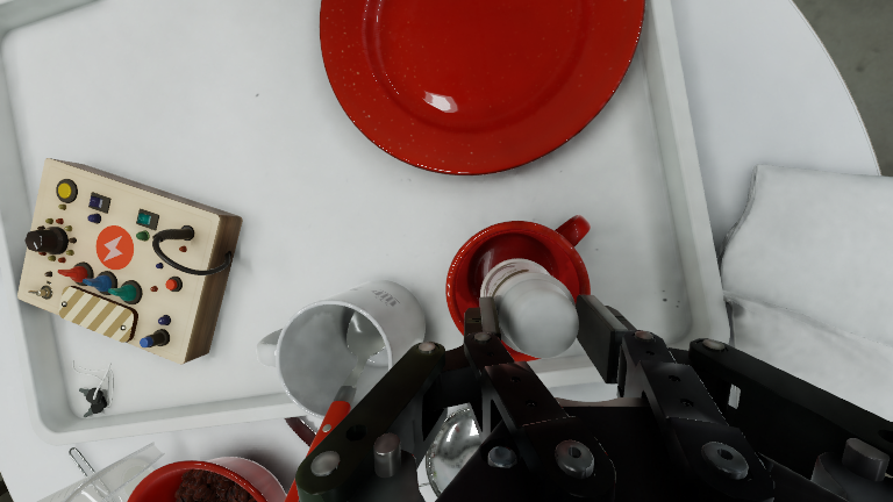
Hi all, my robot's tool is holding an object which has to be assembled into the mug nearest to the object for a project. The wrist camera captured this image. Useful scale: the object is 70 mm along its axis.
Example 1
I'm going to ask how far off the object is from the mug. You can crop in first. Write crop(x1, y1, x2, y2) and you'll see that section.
crop(390, 170, 620, 400)
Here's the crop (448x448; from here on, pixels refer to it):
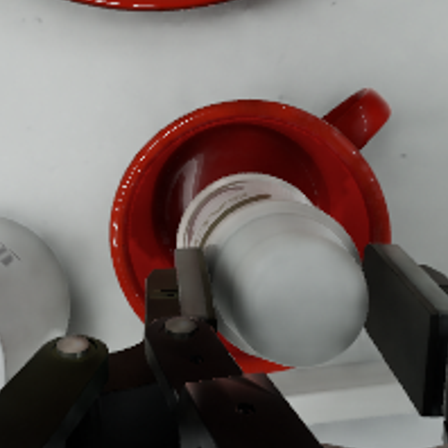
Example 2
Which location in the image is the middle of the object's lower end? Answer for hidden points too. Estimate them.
(250, 245)
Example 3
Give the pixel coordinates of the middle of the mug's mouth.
(246, 239)
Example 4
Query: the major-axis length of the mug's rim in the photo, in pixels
257 px
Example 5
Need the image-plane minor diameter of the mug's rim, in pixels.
247 px
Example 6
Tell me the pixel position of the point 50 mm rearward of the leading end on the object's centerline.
(283, 282)
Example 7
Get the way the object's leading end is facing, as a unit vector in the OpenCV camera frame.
[0.05, -0.04, 1.00]
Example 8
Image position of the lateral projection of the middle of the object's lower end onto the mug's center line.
(248, 246)
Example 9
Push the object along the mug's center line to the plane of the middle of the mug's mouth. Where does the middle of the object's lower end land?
(247, 239)
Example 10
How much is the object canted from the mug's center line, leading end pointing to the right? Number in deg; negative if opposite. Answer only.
-5.9
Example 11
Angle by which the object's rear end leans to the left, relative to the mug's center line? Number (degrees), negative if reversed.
-5.9
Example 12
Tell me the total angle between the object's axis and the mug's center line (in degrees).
5.9°
